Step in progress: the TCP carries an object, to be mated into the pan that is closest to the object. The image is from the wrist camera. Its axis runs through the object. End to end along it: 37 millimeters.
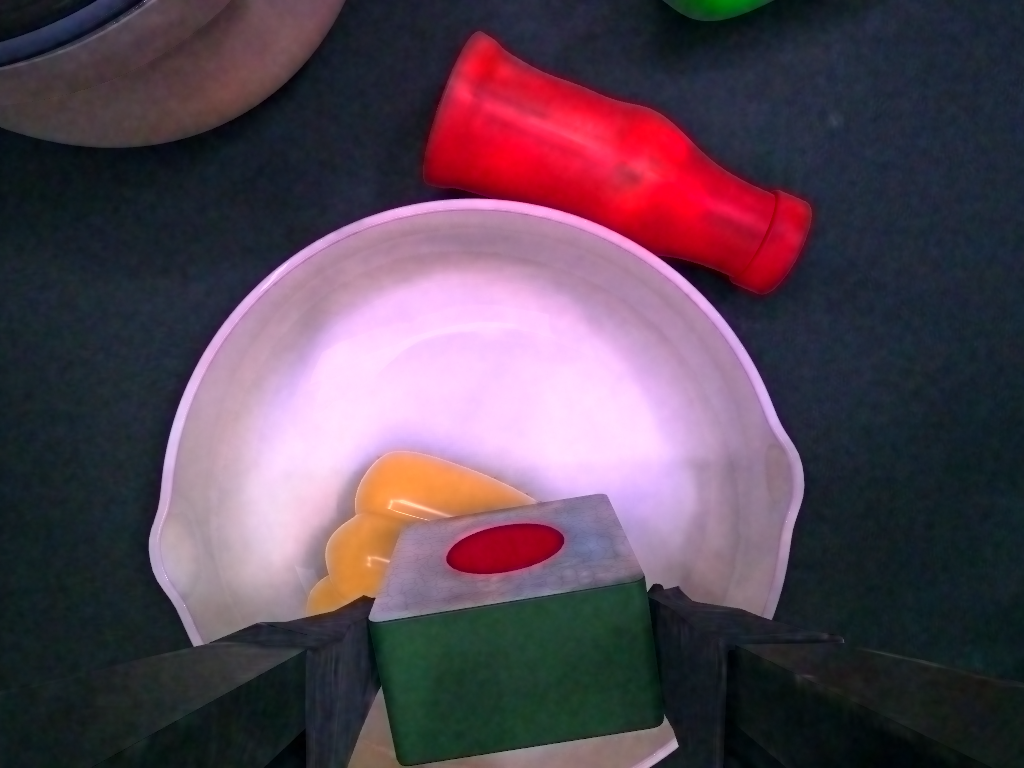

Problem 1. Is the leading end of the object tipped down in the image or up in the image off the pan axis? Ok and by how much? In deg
up, 6°
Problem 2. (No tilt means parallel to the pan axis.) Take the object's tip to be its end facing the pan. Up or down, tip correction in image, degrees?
Down 6°
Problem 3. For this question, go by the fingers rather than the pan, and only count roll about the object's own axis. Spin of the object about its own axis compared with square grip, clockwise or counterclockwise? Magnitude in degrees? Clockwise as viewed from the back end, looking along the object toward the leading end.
counterclockwise, 10°
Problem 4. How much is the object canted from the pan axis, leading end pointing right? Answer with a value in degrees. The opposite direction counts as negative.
-1
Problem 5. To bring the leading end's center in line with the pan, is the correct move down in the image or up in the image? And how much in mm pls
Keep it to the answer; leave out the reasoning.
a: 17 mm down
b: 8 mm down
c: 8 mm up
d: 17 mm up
c
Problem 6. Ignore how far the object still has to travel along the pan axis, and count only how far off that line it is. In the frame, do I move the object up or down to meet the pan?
up
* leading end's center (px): (513, 563)
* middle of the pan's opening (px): (476, 513)
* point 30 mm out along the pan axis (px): (465, 560)
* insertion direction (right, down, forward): [0.00, -0.05, 1.00]
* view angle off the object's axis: 23°
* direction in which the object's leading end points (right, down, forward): [-0.02, -0.16, 0.99]
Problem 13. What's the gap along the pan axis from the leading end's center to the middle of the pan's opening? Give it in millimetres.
Hard to tell when looking along the axis: roughly 0 to 13 mm. A look from the side would settle it.
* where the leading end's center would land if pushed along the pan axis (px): (513, 556)
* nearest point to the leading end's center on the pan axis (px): (474, 518)
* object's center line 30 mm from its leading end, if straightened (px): (513, 627)
